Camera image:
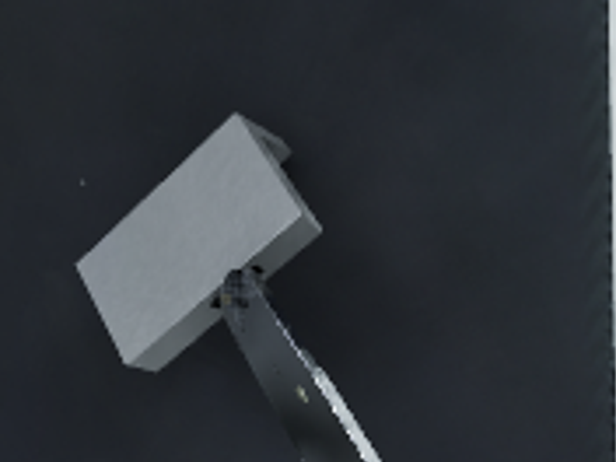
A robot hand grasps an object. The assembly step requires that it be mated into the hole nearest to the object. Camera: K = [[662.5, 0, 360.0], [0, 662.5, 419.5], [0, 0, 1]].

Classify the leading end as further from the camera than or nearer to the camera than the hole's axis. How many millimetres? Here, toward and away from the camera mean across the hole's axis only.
6.7 mm nearer
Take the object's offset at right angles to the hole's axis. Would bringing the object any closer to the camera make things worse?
Yes
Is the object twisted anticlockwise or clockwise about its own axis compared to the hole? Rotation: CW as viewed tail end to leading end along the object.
anticlockwise
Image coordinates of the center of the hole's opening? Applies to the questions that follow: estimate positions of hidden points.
(236, 287)
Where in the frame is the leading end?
(230, 278)
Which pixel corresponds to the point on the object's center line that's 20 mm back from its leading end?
(271, 346)
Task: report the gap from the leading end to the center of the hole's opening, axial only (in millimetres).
1.4
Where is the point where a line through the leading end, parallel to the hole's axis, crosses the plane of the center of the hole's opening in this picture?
(227, 273)
